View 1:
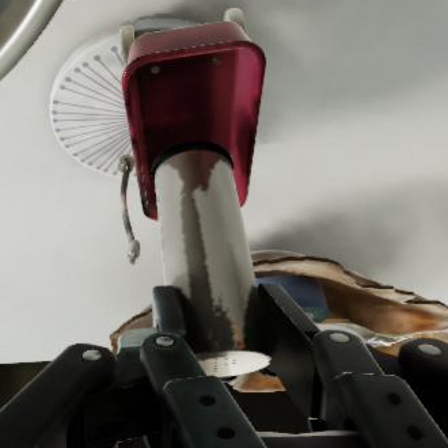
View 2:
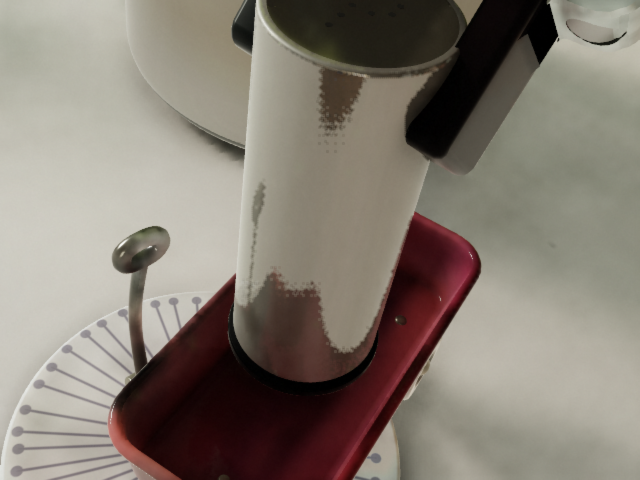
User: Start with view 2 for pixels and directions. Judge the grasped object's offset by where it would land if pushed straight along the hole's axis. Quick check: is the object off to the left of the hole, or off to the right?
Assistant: It's off to the left.
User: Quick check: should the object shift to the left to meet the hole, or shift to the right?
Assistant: It should shift to the right.
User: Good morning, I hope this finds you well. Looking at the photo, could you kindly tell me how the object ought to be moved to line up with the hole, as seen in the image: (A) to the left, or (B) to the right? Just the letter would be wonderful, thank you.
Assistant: B
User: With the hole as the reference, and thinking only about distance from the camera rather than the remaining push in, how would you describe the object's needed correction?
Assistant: Further from the camera
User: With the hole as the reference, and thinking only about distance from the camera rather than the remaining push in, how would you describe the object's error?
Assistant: Closer to the camera than the target
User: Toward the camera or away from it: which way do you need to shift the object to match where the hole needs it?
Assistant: Away
